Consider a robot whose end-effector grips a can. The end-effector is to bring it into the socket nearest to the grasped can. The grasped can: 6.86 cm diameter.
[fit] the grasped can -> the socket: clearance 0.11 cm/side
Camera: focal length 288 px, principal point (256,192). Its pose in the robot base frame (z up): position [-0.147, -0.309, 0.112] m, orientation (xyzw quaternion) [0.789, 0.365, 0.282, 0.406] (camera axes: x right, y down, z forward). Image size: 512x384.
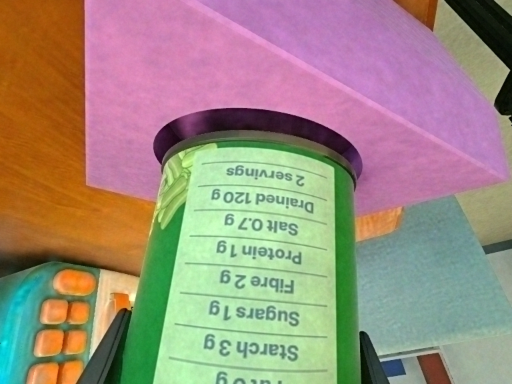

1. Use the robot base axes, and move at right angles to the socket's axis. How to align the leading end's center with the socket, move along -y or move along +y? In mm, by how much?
+y, 2.2 mm

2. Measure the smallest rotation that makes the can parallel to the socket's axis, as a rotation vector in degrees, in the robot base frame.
[1, -1, 0]

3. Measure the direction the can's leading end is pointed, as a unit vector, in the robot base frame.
[-0.01, 0.29, -0.96]

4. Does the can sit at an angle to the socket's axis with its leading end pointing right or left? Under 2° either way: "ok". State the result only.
ok

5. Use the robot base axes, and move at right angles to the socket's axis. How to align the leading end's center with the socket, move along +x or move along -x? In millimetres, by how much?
-x, 4.7 mm

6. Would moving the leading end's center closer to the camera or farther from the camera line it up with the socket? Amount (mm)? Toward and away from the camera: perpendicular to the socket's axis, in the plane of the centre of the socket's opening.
Closer, 5.1 mm

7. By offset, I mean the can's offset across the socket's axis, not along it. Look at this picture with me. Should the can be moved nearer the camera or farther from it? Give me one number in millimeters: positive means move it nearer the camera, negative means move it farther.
+5.1 mm

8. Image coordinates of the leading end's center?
(258,181)

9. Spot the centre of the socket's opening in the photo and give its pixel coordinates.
(256,171)

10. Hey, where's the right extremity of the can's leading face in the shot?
(350,190)

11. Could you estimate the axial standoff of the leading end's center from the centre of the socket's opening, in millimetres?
1.8 mm

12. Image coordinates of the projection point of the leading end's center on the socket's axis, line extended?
(255,175)

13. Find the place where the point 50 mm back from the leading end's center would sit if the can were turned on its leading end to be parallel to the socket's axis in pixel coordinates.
(241,329)

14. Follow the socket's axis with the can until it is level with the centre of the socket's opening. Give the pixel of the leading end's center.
(258,177)
